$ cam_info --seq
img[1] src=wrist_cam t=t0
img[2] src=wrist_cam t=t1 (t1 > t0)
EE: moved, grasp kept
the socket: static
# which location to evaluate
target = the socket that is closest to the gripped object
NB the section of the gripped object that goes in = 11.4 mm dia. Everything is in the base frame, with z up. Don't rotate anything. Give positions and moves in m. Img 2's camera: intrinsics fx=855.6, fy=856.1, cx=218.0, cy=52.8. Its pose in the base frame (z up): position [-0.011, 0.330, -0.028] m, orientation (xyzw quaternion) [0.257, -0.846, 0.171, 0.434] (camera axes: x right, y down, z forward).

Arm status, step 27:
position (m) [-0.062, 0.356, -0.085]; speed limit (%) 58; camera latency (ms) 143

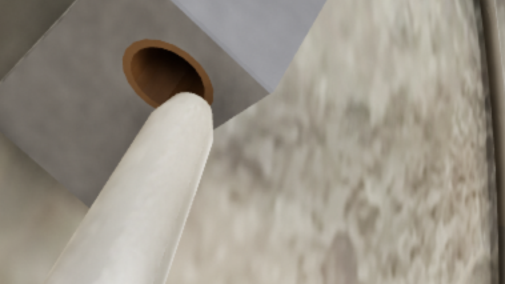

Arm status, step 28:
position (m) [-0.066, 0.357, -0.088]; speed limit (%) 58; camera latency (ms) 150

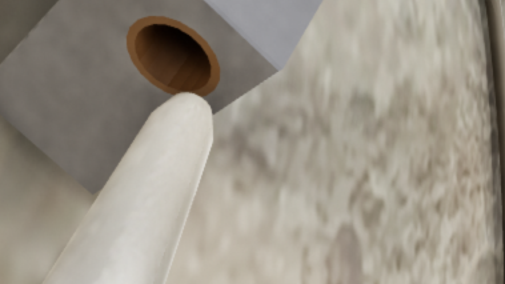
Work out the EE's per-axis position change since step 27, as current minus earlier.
[-0.004, 0.001, -0.003]
